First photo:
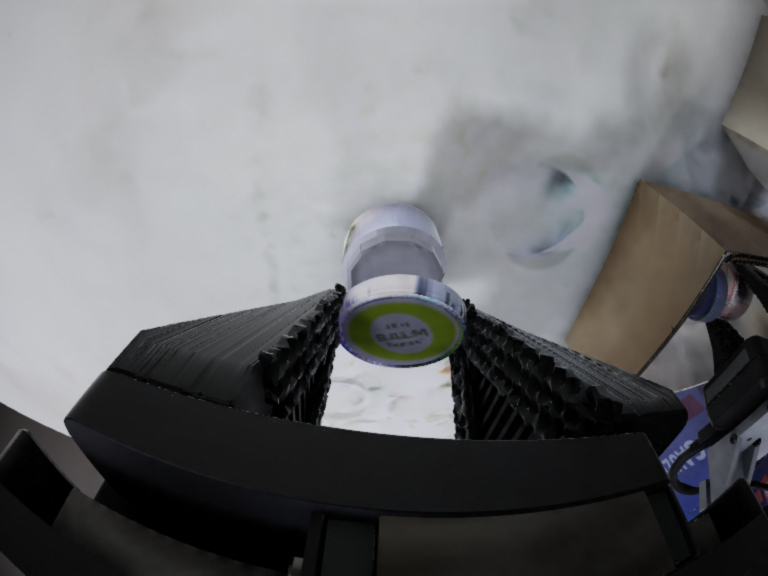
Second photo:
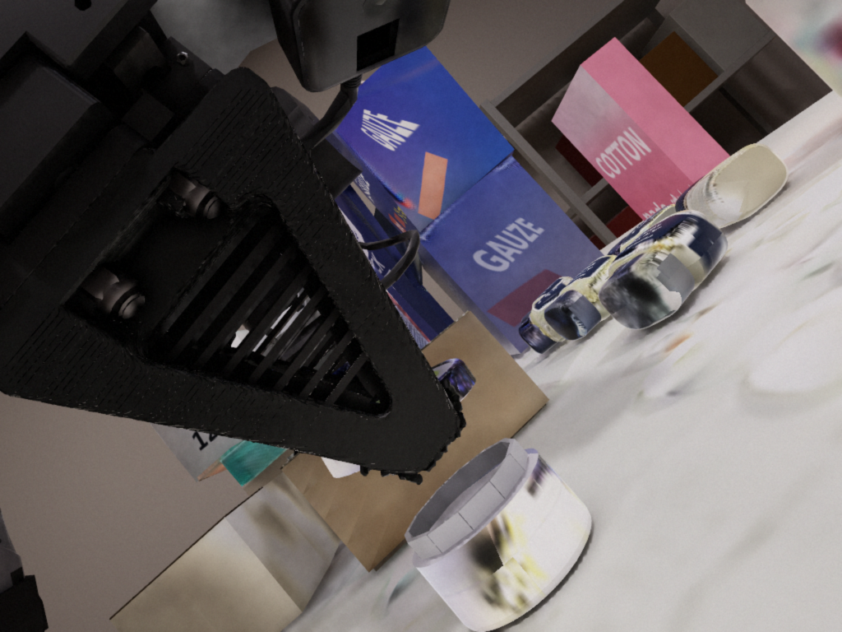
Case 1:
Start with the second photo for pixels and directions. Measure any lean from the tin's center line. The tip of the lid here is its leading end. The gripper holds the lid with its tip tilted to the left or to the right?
The tip is tilted to the left.
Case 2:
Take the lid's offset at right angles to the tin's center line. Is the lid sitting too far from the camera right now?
Yes
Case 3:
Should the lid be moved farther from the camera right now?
No
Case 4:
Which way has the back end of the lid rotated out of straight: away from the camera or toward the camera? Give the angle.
Toward the camera, 6°
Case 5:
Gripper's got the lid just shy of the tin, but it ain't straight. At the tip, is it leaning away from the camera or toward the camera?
Away
